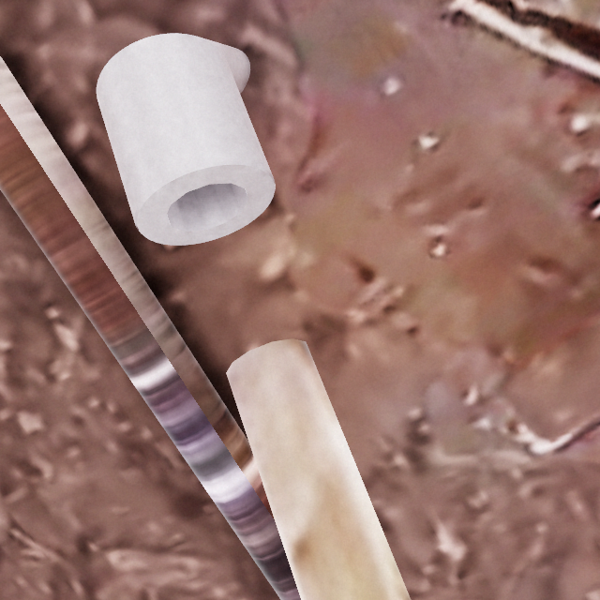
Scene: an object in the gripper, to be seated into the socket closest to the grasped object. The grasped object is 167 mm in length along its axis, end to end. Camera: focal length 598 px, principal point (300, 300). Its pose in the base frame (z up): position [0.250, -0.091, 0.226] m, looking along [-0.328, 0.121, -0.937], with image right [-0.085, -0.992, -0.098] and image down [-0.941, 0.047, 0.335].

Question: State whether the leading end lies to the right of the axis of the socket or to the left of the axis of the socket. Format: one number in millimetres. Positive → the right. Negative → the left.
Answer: 1
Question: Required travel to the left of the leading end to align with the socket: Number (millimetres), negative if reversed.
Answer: 1
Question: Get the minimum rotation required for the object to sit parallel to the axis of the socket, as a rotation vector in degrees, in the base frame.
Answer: [1, -7, -3]
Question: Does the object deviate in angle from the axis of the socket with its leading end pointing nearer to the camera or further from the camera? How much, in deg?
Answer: Further, 8°
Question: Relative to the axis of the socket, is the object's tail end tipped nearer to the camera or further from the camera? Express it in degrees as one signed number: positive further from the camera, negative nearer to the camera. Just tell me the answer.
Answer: -8
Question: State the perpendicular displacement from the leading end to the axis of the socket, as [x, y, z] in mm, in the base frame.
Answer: [1.2, 1.0, 2.2]
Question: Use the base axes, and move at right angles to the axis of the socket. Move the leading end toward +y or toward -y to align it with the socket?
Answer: +y
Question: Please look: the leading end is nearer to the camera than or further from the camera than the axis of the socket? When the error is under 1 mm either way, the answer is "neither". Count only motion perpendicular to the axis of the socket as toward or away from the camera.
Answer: Further
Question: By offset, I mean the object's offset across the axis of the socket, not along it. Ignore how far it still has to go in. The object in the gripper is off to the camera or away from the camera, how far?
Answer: Away from the camera, 2 mm.
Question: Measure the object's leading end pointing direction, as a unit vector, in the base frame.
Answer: [0.67, 0.36, -0.65]
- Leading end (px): (268, 361)
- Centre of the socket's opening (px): (207, 208)
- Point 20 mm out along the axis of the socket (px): (234, 285)
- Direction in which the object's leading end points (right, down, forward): [-0.35, -0.83, 0.44]
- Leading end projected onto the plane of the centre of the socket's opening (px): (214, 211)
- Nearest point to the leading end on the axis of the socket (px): (261, 360)
